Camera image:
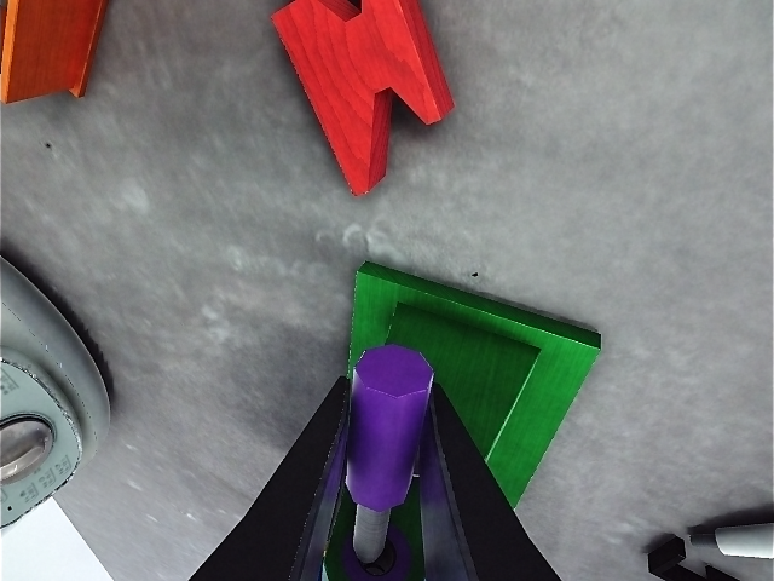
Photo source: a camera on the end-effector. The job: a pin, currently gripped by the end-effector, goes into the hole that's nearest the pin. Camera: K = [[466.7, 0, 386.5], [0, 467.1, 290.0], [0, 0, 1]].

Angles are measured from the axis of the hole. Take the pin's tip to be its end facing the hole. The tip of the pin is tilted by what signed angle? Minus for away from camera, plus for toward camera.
+4°
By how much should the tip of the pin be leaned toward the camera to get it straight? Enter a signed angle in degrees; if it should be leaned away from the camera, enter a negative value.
-4°
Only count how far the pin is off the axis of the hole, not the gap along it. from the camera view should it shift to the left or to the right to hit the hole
to the right
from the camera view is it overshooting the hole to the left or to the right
to the left
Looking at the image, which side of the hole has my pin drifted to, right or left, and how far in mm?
Left, 3 mm
